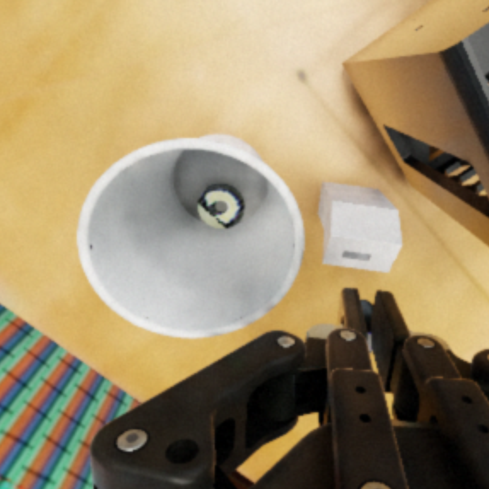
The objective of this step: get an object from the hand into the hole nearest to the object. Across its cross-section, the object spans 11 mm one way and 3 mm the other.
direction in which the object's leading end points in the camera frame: [0.11, -0.81, 0.58]
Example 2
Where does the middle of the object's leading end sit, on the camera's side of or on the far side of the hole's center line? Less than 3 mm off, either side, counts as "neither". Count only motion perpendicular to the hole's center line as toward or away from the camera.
neither
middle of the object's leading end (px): (362, 300)
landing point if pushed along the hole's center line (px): (360, 253)
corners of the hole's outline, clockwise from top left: (343, 250), (371, 254), (368, 261), (341, 257)
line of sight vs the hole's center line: 51°
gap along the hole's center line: 26 mm
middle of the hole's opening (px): (356, 255)
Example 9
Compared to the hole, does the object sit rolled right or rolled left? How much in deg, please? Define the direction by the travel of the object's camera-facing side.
Can't tell exactly from this view: probably between 30° left and 2° left. A closer look or another angle would help.
